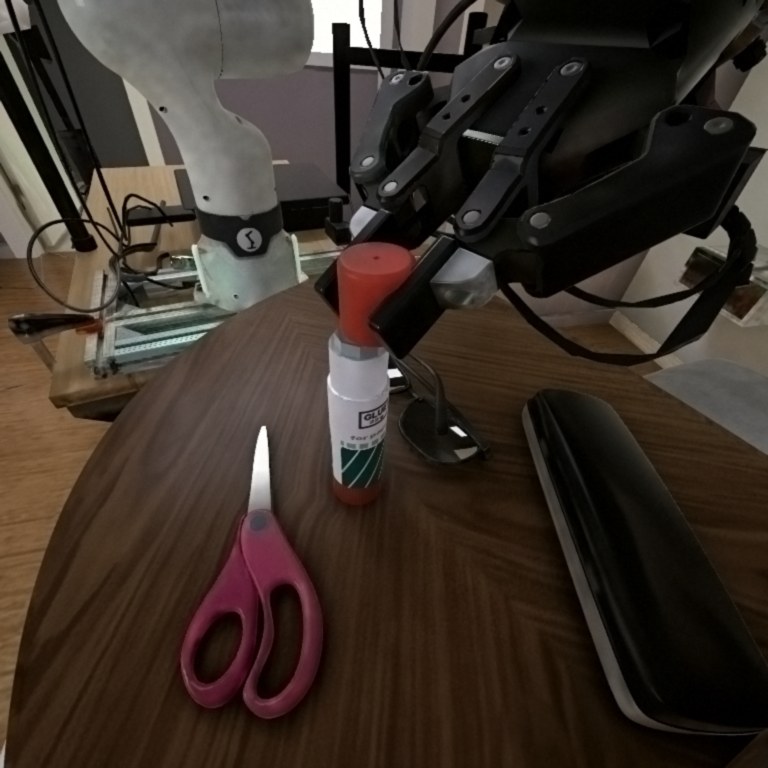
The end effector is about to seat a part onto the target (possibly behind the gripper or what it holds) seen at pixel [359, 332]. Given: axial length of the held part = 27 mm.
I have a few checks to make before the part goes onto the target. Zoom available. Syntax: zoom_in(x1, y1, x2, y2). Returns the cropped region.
zoom_in(290, 230, 430, 370)
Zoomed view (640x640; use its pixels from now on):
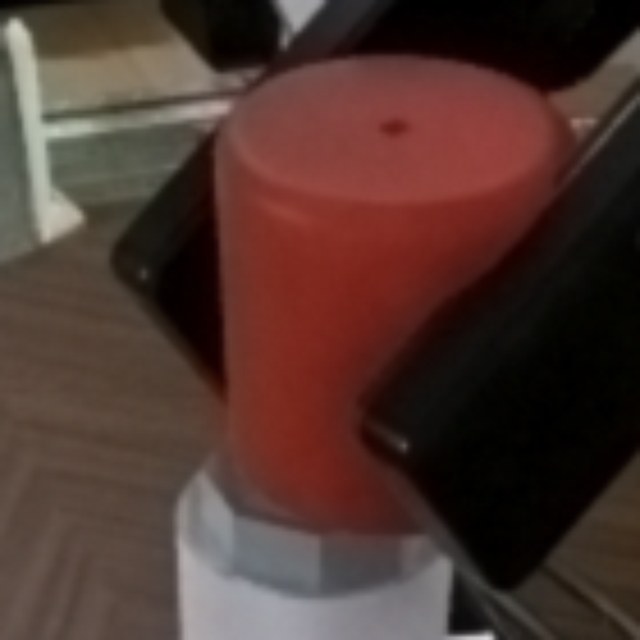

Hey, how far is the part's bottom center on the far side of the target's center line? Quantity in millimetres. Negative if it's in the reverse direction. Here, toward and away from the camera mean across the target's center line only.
-0.3

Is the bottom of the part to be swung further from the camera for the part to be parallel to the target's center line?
No

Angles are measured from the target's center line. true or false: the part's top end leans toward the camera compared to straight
true

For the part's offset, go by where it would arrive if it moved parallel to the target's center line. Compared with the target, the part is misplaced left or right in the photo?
Right

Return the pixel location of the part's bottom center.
(394, 437)

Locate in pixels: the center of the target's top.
(316, 467)

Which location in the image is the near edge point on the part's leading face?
(394, 539)

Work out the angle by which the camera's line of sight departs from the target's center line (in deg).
56°

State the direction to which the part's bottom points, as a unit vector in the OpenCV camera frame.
[-0.03, 0.72, 0.70]

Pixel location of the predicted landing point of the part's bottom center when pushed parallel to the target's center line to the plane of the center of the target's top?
(392, 472)

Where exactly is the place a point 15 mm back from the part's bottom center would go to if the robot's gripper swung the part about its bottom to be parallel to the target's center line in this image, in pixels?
(402, 268)

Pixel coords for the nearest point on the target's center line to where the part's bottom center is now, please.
(317, 432)
